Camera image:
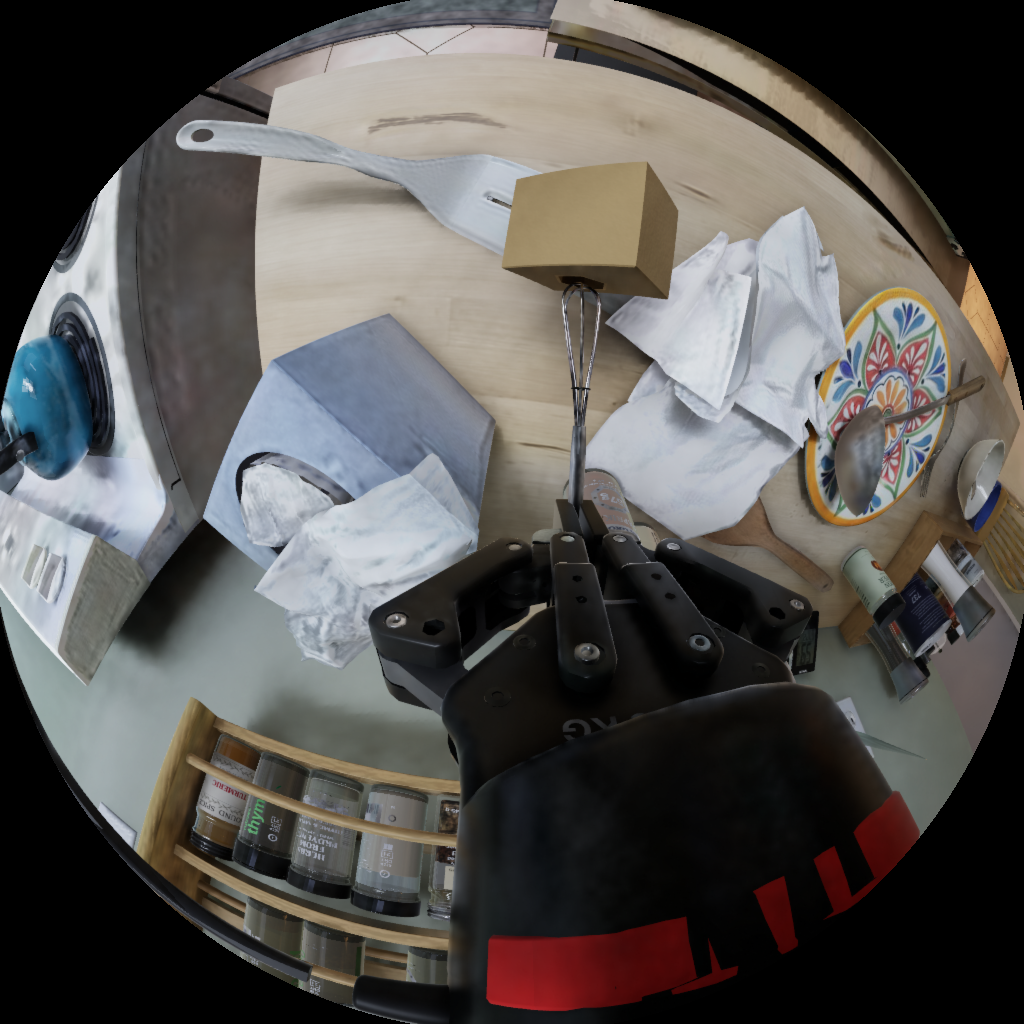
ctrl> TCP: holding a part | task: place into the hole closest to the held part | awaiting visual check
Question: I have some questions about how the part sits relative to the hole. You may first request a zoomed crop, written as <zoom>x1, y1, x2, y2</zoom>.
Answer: <zoom>480, 240, 690, 450</zoom>
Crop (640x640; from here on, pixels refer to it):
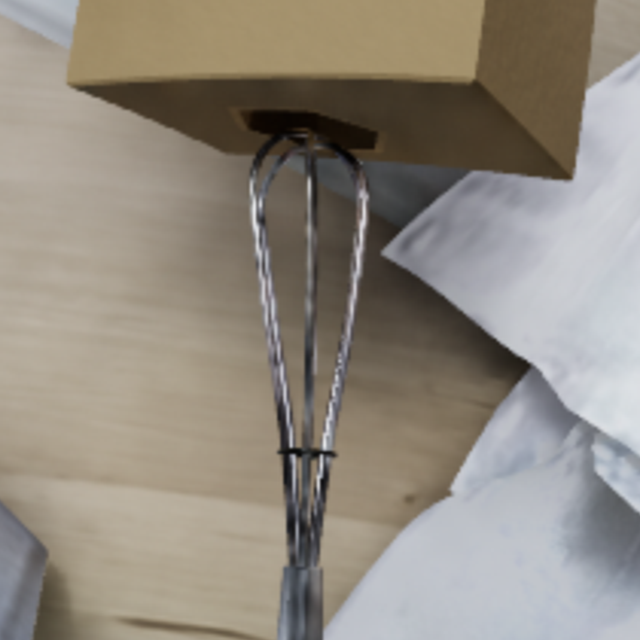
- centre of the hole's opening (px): (309, 130)
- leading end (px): (309, 129)
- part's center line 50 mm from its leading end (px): (305, 462)
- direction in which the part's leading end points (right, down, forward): [0.02, -0.96, -0.27]
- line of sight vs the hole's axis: 76 degrees
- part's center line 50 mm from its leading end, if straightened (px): (256, 457)
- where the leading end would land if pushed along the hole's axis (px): (310, 125)

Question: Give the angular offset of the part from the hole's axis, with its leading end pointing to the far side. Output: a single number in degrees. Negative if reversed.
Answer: 7

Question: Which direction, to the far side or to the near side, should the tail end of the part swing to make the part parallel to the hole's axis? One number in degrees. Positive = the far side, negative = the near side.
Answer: 7

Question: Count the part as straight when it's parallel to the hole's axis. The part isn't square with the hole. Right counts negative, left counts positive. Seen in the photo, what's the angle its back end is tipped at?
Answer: -8°

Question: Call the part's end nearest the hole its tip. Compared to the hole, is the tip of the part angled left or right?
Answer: Left.

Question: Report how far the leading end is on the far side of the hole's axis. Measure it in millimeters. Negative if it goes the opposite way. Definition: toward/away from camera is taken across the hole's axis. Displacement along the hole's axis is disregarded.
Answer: -3
